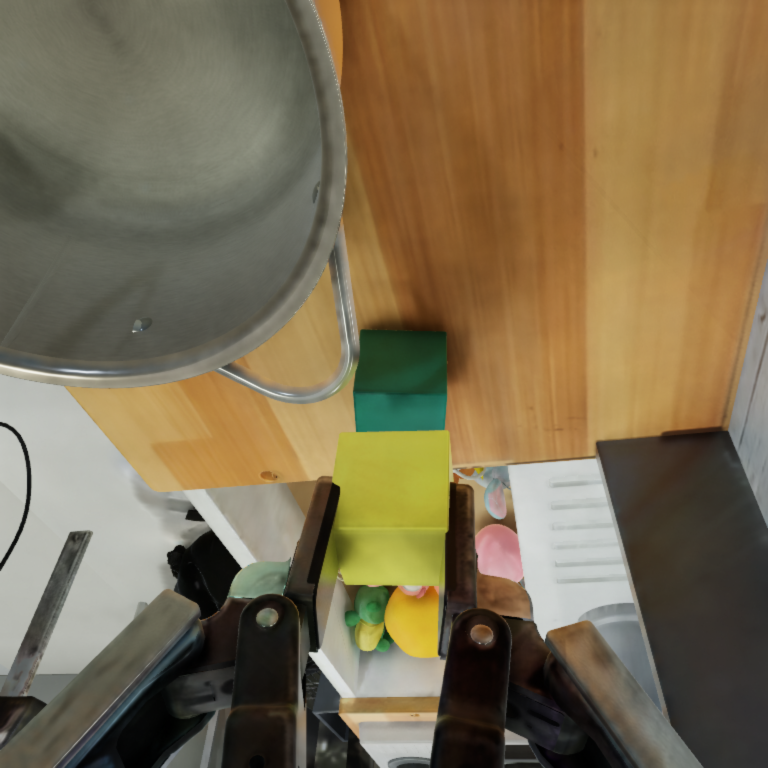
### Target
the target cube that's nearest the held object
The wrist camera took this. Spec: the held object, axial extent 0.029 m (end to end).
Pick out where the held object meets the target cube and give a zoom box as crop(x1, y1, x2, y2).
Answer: crop(260, 260, 610, 610)
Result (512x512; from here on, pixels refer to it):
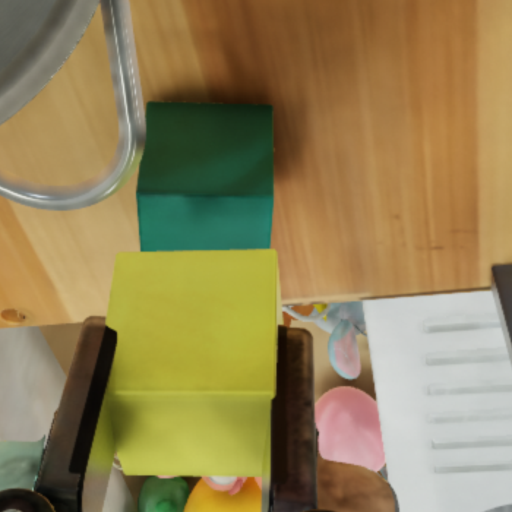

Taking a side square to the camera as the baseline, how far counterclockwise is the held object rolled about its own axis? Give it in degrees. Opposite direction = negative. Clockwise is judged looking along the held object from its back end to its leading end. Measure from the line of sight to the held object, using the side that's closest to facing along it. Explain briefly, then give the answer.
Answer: Across its leading end, its midline runs from (128, 297) to (281, 295)
Square to the camera, that would run from (127, 290) to (280, 302)
So it's rolled about 9° counterclockwise
So: 9

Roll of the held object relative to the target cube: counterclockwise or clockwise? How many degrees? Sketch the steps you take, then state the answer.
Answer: Across its leading end, its midline runs from (128, 297) to (281, 295)
Matched to the target cube, that would run from (127, 292) to (281, 300)
So it's rolled about 6° counterclockwise
So: Counterclockwise, 6°

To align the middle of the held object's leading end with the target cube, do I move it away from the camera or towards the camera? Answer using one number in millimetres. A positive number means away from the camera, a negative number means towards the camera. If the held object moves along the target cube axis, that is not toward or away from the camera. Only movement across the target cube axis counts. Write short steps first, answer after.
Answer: Leading end at (204, 296), target cube at (204, 239)
Gap along the axis ≈ 28.6 mm
Pushed straight on, it lands at (209, 184)
Its miss has a component of 54.5 px towards the camera
Scale that way ≈ 3.05 px/mm
Offset = 54.5 / 3.05 = 17.9 mm
So: 17.9

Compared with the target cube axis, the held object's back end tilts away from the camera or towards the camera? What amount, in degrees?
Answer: 0°
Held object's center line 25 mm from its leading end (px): (195, 415)
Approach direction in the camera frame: [0.06, -0.73, 0.68]
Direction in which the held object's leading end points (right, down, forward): [0.08, -0.73, 0.67]
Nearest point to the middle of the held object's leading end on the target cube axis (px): (198, 349)
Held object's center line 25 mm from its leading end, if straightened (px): (198, 415)
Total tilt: 1°
